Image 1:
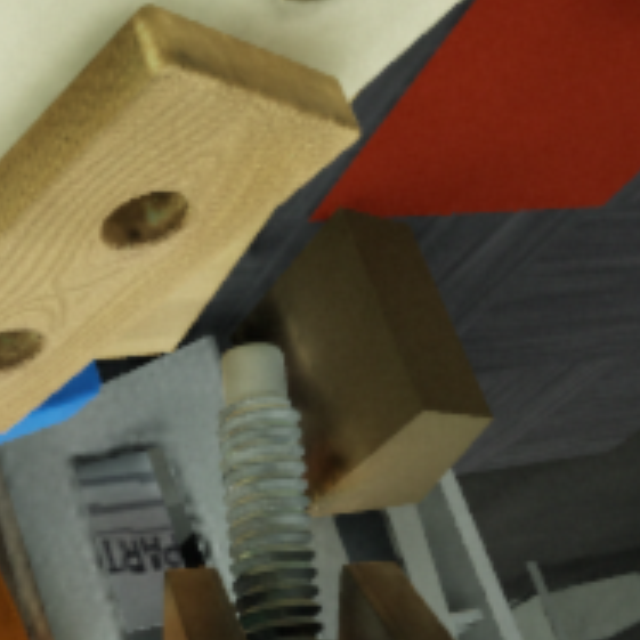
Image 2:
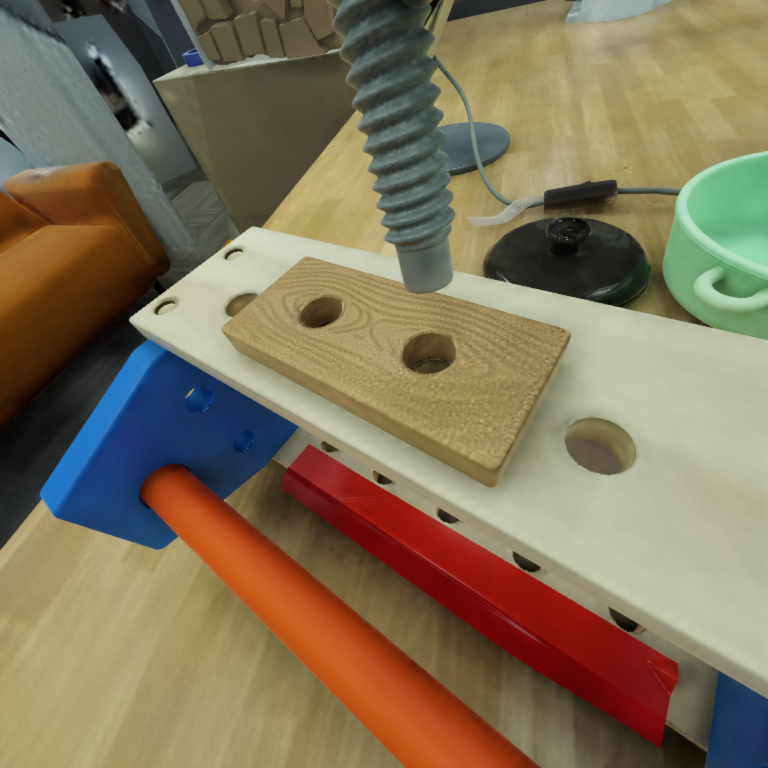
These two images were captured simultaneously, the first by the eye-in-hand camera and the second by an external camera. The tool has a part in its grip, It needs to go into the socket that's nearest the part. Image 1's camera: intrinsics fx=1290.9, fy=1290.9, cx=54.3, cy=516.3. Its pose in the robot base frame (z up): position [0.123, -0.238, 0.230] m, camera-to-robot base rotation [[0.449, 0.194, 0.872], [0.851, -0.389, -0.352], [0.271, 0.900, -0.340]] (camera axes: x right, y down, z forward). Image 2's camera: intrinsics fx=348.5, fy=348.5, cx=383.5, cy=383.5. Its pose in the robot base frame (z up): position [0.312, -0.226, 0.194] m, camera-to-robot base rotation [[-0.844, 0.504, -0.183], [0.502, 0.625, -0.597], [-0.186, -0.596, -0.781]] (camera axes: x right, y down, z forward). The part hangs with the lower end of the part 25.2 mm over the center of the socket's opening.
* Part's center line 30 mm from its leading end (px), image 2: [387, 49]
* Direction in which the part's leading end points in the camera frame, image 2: [0.25, 0.75, 0.61]
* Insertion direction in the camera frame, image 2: [0.19, 0.60, 0.78]
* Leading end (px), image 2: [429, 283]

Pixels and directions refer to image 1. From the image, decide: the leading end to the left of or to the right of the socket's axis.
Right
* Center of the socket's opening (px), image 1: [146, 221]
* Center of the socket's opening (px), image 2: [428, 351]
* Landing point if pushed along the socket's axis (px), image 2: [438, 373]
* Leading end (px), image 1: [251, 354]
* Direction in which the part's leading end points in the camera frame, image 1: [-0.05, -0.95, 0.30]
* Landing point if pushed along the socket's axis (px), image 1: [195, 204]
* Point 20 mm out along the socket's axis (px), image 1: [188, 339]
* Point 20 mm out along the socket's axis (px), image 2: [420, 283]

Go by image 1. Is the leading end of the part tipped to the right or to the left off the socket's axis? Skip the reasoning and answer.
Right

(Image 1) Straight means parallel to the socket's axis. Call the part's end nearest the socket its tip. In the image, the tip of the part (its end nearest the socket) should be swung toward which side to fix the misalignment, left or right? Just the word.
left

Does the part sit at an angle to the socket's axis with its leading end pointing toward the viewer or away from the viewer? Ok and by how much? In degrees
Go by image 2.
Toward, 13 degrees

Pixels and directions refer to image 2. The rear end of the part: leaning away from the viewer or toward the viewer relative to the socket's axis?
Away

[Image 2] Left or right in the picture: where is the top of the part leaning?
Left
